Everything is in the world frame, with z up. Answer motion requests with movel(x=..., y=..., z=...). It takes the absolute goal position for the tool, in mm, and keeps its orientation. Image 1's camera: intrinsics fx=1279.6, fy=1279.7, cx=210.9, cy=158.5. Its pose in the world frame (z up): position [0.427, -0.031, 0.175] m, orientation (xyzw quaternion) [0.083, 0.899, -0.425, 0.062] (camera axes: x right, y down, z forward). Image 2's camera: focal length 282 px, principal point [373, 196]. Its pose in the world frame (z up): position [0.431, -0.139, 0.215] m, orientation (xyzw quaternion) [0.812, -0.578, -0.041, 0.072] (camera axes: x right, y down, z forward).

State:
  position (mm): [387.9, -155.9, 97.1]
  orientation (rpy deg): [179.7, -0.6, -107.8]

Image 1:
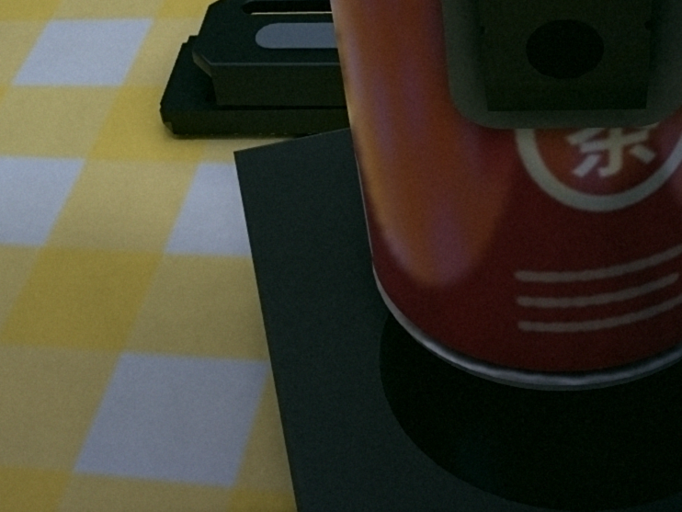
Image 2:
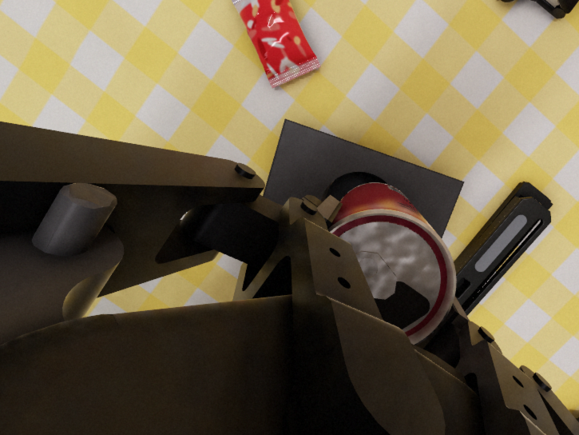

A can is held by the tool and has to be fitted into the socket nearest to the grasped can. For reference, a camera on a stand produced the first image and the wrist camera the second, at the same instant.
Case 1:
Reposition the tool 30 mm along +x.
movel(x=417.9, y=-155.9, z=97.1)
